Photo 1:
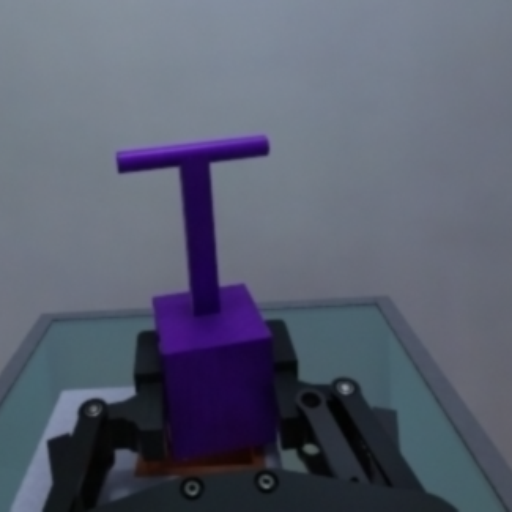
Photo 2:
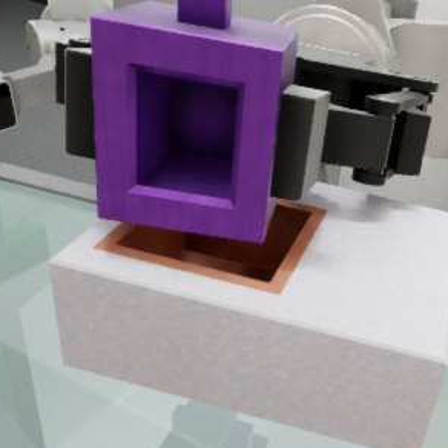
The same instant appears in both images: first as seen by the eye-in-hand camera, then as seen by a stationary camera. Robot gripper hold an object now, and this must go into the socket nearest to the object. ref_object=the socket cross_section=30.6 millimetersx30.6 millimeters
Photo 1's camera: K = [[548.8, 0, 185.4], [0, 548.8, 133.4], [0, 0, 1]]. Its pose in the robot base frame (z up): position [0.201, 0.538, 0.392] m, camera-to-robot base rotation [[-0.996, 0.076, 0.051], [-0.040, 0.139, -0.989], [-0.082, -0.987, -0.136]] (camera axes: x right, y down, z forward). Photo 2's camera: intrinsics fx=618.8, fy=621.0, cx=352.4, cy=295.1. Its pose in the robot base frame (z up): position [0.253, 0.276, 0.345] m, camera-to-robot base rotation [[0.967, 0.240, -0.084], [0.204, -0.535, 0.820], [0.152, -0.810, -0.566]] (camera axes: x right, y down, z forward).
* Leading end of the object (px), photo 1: [215, 414]
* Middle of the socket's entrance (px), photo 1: [200, 429]
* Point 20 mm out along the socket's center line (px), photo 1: [195, 369]
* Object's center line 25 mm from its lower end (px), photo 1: [209, 342]
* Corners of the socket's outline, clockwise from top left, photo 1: [155, 401], [247, 396], [254, 464], [145, 469]
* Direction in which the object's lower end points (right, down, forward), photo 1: [0.08, 0.97, 0.23]
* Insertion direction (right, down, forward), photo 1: [0.08, 0.99, 0.14]
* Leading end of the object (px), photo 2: [199, 202]
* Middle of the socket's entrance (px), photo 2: [222, 227]
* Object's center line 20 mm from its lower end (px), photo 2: [204, 102]
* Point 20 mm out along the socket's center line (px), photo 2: [225, 134]
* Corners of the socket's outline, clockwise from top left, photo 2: [114, 244], [184, 181], [312, 212], [269, 283]
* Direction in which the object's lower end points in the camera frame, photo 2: [-0.17, 0.86, 0.49]
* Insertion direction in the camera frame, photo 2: [-0.15, 0.81, 0.57]
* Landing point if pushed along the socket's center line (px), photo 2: [199, 222]
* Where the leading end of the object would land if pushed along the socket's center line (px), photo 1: [216, 428]
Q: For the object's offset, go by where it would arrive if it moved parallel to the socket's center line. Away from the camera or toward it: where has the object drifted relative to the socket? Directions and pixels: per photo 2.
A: Away from it
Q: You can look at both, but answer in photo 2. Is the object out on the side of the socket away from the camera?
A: Yes
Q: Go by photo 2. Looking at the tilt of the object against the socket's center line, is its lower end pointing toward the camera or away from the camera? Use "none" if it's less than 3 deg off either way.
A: Toward
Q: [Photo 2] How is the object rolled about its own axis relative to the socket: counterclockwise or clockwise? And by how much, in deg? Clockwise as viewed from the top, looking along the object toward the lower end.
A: 10 deg counterclockwise
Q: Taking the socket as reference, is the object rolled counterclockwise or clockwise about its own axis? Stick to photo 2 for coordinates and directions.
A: Counterclockwise
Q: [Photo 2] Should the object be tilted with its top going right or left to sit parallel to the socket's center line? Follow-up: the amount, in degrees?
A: 2 deg left
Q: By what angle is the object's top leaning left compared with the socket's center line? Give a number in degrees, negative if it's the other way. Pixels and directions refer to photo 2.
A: -2
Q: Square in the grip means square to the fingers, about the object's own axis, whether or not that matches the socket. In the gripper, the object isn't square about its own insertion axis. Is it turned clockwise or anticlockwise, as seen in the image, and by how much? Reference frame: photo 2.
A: anticlockwise, 7°
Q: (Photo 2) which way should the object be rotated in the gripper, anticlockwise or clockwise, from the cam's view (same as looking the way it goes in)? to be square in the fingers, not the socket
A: clockwise
